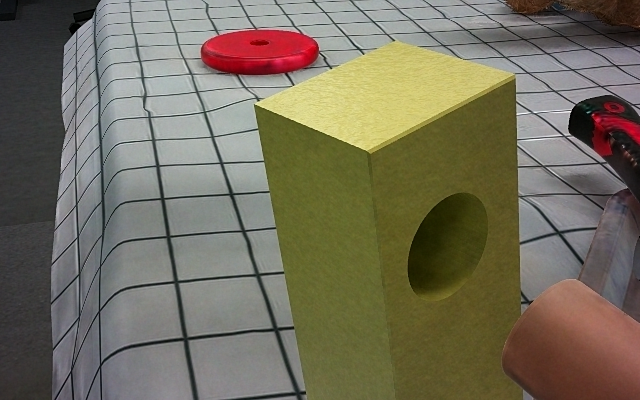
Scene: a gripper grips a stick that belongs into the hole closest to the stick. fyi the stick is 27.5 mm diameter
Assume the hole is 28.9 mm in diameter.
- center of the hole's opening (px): [449, 247]
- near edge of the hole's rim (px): [416, 230]
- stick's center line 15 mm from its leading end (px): [591, 365]
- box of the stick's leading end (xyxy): [498, 276, 579, 373]
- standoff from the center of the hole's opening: 28.9 mm
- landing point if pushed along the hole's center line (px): [448, 278]

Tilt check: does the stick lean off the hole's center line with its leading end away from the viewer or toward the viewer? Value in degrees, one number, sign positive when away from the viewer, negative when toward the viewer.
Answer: -8

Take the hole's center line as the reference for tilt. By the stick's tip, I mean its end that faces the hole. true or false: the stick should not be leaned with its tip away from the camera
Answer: false

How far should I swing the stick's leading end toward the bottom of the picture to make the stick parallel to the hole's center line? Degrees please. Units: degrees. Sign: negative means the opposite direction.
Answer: 10

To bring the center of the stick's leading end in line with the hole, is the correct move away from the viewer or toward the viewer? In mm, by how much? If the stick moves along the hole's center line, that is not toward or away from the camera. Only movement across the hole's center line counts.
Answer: toward, 5.5 mm
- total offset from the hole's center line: 9.0 mm
